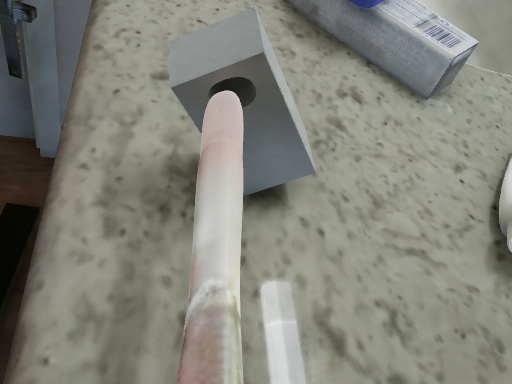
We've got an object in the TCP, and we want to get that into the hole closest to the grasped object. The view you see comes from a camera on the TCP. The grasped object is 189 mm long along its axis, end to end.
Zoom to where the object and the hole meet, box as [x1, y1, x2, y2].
[160, 20, 310, 170]
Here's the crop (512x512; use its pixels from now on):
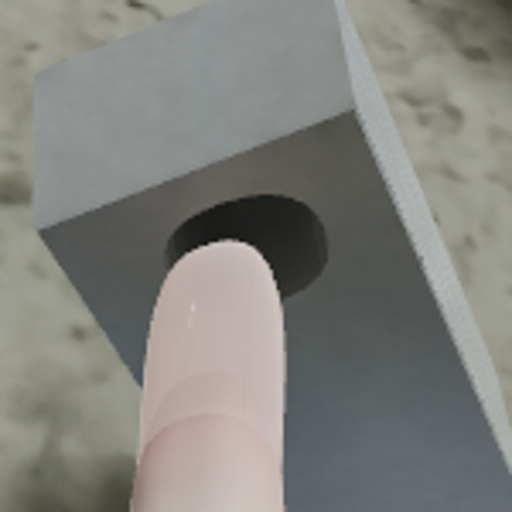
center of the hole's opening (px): (247, 254)
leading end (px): (220, 262)
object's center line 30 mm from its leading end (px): (207, 486)
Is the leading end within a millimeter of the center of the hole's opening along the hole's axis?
yes
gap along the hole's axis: 1 mm
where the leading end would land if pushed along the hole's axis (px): (220, 257)
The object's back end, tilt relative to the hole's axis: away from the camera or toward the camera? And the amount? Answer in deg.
toward, 5 degrees
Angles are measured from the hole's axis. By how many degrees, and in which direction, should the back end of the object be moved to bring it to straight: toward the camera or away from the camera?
5°, away from the camera
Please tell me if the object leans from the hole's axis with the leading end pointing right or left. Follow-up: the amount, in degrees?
right, 5 degrees
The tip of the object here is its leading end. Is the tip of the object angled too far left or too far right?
Too far right
